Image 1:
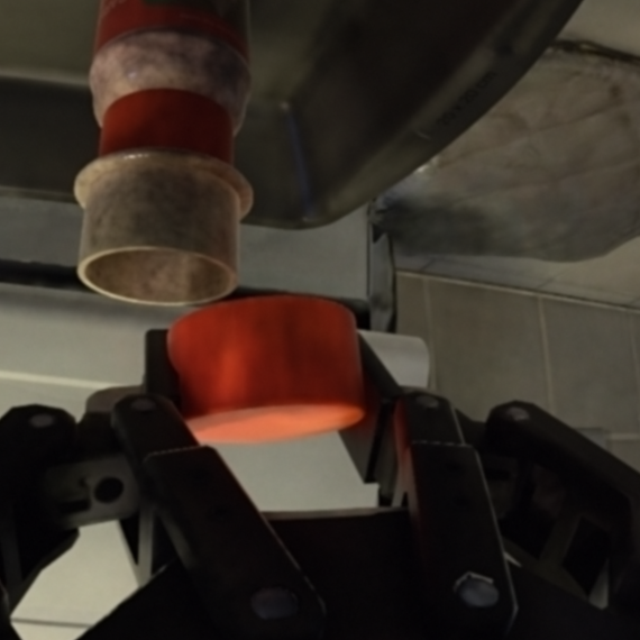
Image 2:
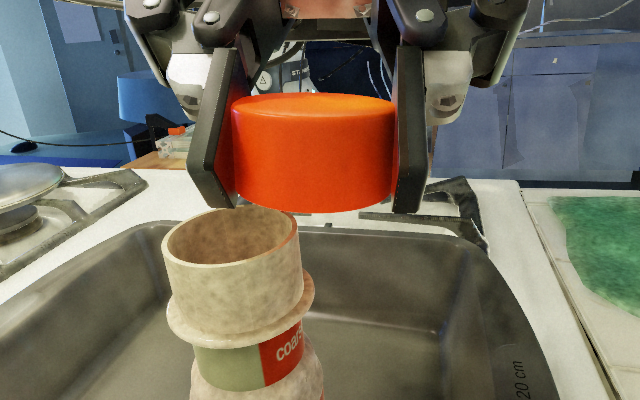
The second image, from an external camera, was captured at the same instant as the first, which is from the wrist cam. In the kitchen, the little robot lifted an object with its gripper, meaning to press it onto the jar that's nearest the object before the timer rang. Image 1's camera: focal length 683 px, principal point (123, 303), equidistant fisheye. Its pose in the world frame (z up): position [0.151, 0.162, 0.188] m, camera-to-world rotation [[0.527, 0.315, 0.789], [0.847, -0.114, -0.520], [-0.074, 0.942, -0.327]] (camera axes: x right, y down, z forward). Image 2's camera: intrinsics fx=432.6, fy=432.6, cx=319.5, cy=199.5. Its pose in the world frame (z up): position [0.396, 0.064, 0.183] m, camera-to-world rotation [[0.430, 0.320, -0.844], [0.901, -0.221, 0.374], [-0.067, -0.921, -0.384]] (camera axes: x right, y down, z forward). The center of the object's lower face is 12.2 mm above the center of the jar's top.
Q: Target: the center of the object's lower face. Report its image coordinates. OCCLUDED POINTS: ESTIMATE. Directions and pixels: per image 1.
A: (261, 330)
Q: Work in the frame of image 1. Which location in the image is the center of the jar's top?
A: (157, 279)
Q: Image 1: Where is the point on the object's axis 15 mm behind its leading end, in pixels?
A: (266, 393)
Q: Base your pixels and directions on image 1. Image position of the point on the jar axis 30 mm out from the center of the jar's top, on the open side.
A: (150, 403)
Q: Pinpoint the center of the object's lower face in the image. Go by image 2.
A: (313, 184)
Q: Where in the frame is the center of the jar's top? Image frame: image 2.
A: (230, 230)
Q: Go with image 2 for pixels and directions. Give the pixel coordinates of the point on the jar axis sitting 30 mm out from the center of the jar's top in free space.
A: (214, 128)
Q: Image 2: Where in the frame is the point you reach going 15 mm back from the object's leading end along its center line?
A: (314, 130)
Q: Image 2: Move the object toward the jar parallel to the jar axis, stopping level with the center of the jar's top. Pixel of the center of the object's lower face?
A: (316, 223)
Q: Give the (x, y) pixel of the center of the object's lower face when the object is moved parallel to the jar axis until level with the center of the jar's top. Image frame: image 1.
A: (261, 280)
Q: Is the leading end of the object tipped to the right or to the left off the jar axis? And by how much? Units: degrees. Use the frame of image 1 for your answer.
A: 5 degrees left
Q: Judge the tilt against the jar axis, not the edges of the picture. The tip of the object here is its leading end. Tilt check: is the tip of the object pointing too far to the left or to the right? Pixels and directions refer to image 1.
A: left
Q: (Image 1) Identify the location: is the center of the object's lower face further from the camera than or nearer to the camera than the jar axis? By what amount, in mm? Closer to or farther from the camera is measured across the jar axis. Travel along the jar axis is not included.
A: 1.7 mm nearer
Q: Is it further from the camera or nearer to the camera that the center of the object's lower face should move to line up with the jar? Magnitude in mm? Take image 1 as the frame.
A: 1.7 mm further
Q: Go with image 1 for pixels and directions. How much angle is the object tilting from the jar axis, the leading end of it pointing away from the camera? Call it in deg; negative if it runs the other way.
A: +2
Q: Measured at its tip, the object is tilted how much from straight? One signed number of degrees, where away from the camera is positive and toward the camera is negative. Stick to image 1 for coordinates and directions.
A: +2°
